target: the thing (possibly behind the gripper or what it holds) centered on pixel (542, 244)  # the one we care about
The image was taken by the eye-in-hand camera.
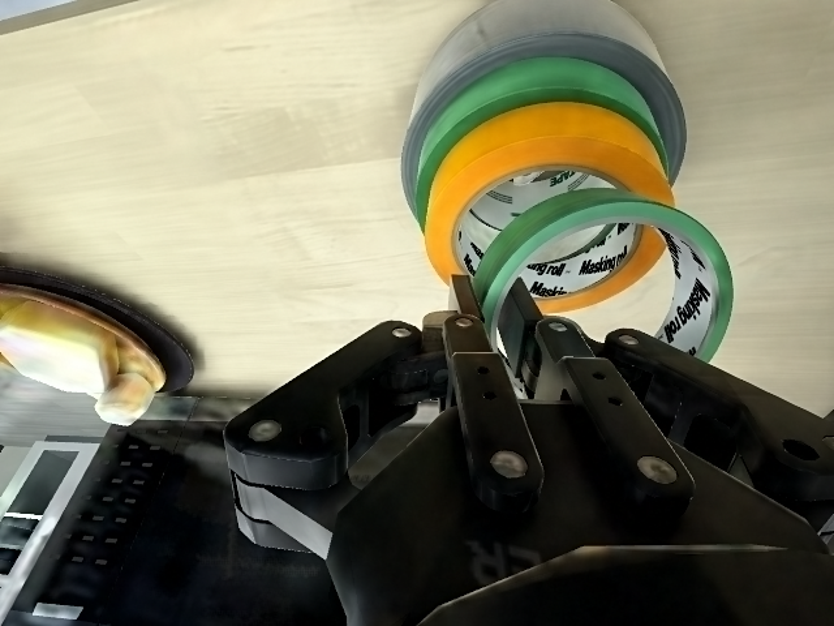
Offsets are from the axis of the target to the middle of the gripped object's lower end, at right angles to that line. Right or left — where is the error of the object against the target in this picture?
Right
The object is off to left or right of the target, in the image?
Right
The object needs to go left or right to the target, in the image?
Left
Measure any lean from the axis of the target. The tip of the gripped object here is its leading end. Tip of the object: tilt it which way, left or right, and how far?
15° to the right
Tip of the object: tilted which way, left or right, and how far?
15° to the left
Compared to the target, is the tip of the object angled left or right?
Left.
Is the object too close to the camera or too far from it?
Too far
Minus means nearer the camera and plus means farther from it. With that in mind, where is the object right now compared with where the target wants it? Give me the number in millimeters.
+7.2 mm
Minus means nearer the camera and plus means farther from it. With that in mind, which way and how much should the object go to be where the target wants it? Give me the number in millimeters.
-7.2 mm
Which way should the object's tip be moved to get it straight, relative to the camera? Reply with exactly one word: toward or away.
toward
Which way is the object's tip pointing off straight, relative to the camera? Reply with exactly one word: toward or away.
away
